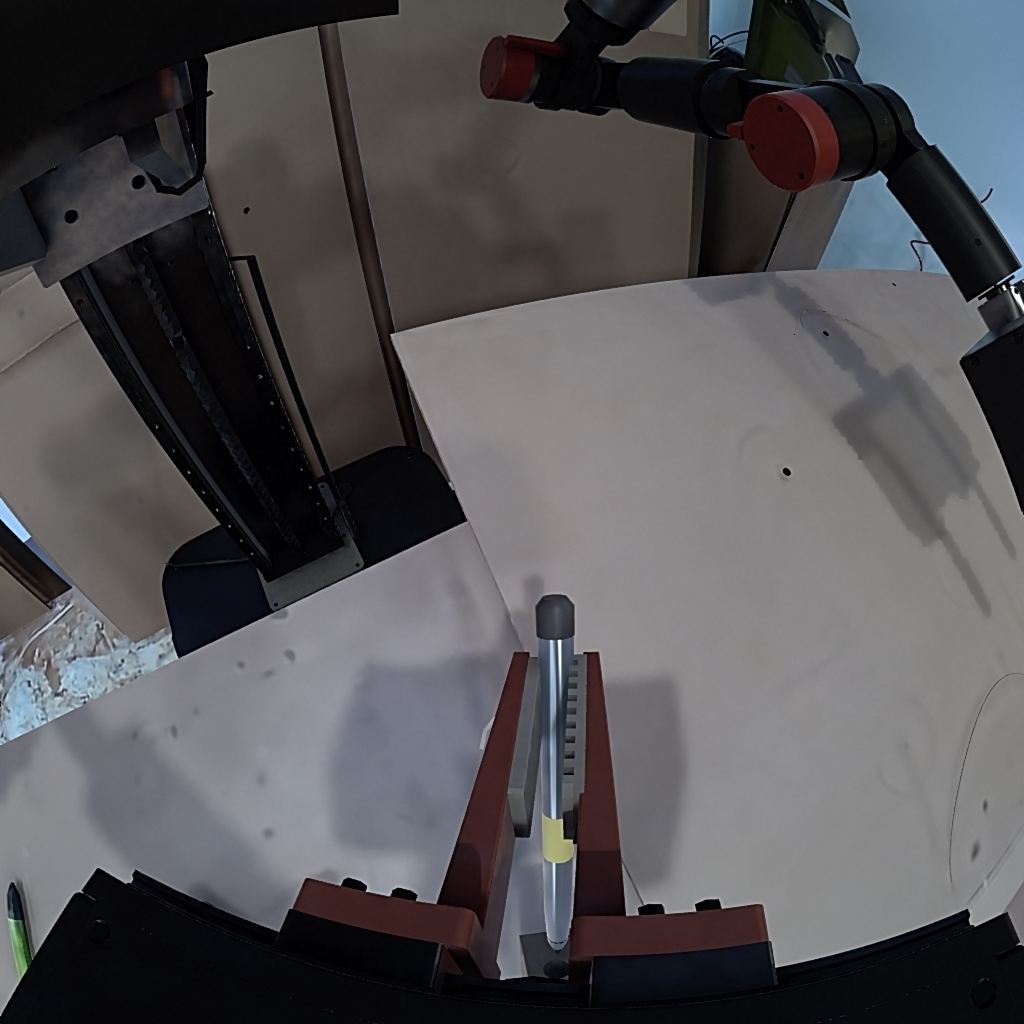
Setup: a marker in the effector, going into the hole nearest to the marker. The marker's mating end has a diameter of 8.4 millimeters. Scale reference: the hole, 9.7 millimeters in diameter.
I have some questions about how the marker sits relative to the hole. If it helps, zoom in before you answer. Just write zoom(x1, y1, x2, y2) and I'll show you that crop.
zoom(490, 900, 610, 1020)
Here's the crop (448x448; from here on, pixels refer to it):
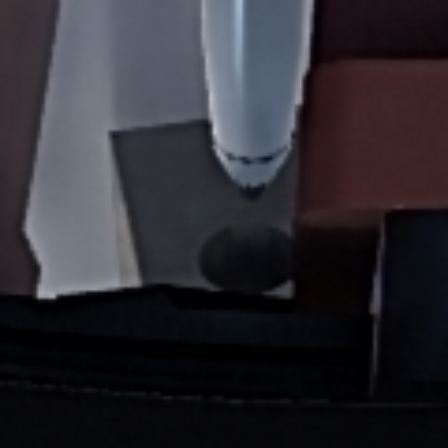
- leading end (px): (252, 192)
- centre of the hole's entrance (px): (249, 258)
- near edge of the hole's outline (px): (249, 295)
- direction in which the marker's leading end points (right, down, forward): [0.04, 1.00, 0.08]
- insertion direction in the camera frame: [0.05, 1.00, 0.00]
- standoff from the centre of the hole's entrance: 11.0 mm
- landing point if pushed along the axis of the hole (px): (253, 259)
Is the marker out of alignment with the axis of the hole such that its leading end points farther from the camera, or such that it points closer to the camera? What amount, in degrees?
5 degrees farther
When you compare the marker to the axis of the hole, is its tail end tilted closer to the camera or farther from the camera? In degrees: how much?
5 degrees closer
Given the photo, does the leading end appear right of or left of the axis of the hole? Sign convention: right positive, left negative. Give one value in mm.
0.4
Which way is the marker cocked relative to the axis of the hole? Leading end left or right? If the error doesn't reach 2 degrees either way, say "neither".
neither
